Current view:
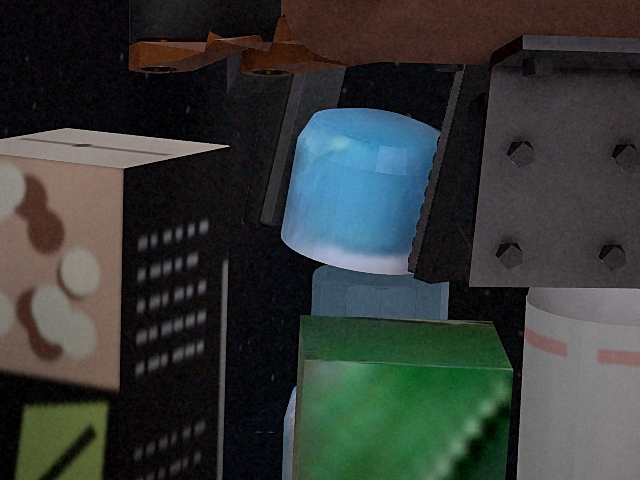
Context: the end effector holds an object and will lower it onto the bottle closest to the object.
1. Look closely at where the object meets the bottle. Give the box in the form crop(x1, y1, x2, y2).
crop(180, 20, 520, 360)
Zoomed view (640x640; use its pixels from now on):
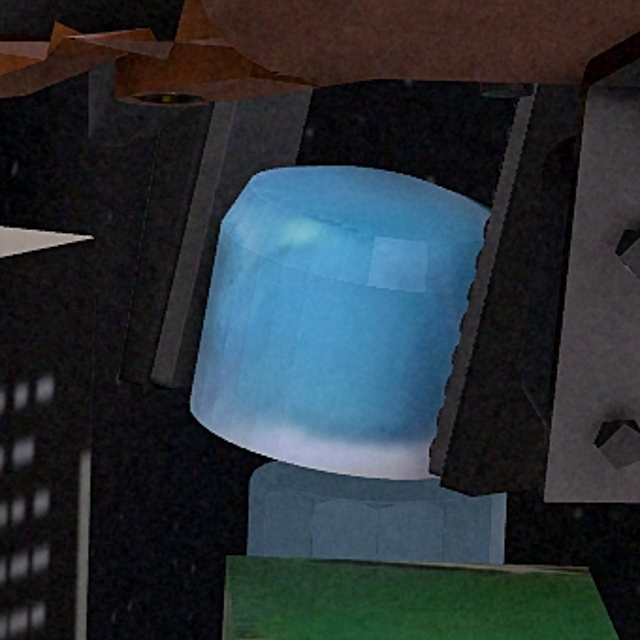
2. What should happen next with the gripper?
Tilt the object's upper end 8 degrees to the left and 7 degrees further from the camera, pivoting on its lower end. Move the object 5.6 mm to the right and 2.9 mm nearer to the camera. Then slide it straight on.
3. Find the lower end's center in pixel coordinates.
[337, 427]
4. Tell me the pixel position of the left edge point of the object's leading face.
[189, 402]
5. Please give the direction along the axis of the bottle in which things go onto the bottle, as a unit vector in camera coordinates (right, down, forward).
[-0.03, 0.98, 0.18]
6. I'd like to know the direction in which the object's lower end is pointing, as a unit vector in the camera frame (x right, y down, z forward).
[-0.16, 0.94, 0.29]
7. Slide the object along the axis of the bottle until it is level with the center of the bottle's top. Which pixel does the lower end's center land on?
[335, 471]
